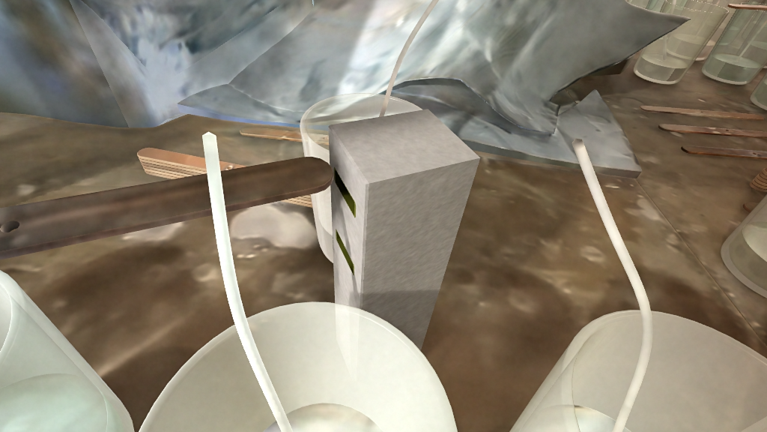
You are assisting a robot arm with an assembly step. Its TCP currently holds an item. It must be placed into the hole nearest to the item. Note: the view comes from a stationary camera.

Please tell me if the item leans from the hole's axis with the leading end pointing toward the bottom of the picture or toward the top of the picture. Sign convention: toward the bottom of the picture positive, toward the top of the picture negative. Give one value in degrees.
1
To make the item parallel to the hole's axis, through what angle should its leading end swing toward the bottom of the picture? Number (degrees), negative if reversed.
-1
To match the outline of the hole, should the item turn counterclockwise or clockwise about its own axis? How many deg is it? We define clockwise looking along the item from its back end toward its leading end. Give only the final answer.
Counterclockwise, 7 deg
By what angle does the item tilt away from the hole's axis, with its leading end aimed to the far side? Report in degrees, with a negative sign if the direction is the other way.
2
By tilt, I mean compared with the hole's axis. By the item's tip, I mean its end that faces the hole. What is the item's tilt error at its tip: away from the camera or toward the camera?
The tip is off by 2° away from the camera.
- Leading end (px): [332, 170]
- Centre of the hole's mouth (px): [344, 191]
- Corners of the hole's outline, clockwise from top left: [334, 168], [354, 202], [354, 216], [335, 182]
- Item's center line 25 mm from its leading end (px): [218, 191]
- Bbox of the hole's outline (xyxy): [334, 168, 354, 216]
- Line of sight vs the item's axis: 74 deg
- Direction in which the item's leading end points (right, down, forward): [0.90, -0.23, 0.38]
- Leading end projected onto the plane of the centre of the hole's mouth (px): [338, 169]
